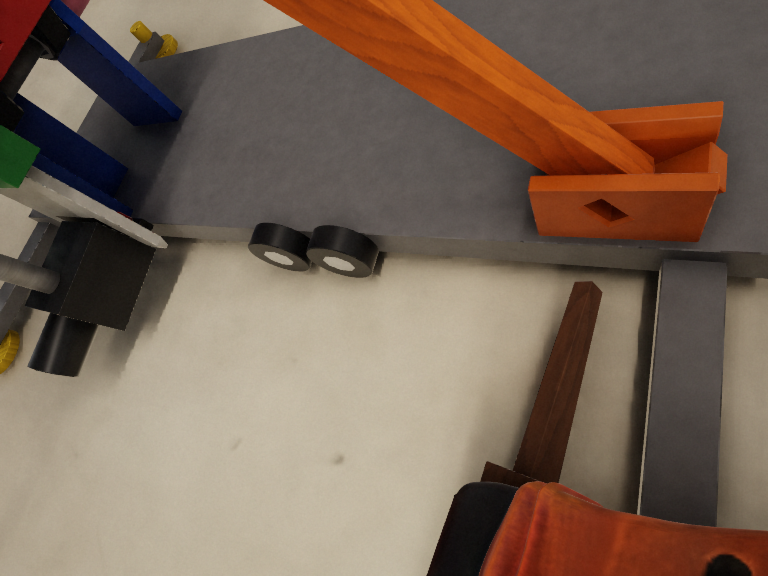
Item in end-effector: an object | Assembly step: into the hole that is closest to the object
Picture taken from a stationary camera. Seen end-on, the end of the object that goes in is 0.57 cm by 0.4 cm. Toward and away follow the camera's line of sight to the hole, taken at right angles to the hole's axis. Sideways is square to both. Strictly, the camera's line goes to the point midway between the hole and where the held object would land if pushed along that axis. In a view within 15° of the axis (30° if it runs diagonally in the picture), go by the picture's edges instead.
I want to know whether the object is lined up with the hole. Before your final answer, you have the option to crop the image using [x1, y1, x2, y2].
[390, 110, 730, 450]
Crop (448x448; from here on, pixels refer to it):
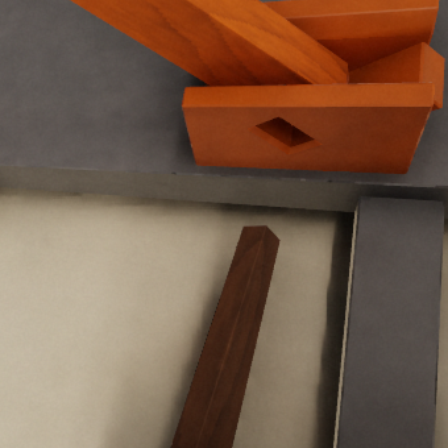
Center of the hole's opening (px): (283, 135)
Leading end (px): (261, 232)
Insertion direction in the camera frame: [0.25, -0.93, 0.28]
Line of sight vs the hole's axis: 60.0°
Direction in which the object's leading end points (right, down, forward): [0.38, -0.88, 0.30]
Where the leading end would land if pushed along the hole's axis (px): (273, 140)
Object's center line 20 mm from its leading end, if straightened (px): (246, 358)
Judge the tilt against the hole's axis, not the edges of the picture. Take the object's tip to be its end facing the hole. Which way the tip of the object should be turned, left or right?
It should be turned to the left.
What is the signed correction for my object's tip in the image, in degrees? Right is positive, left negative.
-6.9°
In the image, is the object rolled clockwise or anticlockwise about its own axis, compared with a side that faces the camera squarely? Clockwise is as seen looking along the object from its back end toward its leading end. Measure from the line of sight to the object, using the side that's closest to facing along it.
Anticlockwise
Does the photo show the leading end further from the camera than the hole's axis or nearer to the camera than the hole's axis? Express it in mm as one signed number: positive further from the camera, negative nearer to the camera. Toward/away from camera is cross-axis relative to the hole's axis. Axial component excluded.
+1.6
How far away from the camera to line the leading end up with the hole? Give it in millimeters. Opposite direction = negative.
-1.6
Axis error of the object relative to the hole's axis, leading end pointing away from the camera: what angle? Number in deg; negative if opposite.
+4.4
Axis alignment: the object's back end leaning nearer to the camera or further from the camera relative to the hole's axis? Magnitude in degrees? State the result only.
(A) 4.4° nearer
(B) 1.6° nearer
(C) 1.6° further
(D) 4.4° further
A
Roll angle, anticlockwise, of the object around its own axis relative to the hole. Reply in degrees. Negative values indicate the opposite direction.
-13.2
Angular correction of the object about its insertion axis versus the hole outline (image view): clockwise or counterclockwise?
counterclockwise
